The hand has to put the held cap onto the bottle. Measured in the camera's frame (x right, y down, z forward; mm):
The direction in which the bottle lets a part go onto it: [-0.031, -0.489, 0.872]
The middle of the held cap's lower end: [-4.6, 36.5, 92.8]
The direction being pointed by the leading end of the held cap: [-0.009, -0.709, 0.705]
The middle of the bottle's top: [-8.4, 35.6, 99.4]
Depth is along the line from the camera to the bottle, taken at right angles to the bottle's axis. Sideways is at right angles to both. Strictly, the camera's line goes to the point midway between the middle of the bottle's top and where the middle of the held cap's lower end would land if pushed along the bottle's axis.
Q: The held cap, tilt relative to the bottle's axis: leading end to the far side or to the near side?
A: near side
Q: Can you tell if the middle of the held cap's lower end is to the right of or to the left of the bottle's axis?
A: right
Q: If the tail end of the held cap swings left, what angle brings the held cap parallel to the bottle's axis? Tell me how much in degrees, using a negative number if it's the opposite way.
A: 0
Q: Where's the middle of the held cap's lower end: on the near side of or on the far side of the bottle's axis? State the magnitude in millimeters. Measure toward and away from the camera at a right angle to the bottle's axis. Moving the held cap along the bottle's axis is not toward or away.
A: 2.7 mm to the near side
